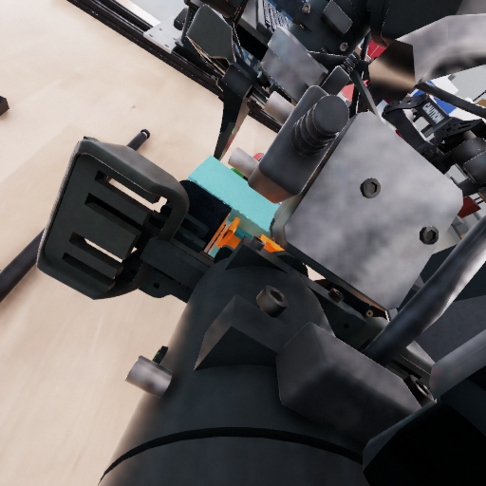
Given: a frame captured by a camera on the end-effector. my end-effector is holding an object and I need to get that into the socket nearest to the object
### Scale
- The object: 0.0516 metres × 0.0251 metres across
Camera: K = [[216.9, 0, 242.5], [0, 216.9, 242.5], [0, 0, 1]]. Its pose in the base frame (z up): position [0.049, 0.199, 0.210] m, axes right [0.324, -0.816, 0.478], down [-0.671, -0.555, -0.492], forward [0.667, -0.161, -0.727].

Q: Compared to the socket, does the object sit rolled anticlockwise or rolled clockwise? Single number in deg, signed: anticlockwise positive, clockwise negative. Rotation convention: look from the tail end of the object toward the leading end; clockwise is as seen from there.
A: 0
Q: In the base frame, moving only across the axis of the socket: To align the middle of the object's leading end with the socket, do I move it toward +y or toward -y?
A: +y
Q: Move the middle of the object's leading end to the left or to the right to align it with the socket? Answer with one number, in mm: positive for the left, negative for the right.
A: 11.4
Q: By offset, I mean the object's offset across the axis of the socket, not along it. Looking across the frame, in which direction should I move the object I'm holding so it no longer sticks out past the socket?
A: To the left.
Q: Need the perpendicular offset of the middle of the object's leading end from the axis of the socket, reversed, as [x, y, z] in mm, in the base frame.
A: [0.0, 8.5, -13.5]
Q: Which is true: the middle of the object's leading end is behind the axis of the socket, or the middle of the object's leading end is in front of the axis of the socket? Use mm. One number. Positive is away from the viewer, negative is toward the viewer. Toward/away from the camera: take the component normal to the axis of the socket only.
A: -11.1
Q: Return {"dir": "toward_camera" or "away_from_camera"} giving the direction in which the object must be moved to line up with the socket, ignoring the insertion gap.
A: {"dir": "away_from_camera"}
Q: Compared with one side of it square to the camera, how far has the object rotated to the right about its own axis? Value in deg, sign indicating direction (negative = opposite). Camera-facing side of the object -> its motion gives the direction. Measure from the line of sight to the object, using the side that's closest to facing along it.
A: 16
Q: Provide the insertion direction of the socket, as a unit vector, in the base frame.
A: [1.00, 0.00, 0.00]
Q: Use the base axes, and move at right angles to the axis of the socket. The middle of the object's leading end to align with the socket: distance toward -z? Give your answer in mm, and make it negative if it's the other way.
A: 13.5
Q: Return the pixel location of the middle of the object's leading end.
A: (254, 240)
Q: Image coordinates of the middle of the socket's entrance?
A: (240, 240)
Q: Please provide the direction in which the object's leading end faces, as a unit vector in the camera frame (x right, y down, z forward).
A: [0.32, -0.67, 0.67]
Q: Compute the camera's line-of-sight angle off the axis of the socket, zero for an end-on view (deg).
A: 48°
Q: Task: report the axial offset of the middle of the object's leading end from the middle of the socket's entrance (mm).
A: 3.0 mm
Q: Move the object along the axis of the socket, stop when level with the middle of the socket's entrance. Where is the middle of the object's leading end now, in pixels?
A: (255, 238)
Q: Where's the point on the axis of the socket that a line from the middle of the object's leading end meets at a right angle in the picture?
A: (239, 243)
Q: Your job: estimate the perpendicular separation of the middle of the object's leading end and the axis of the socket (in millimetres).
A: 15.9 mm
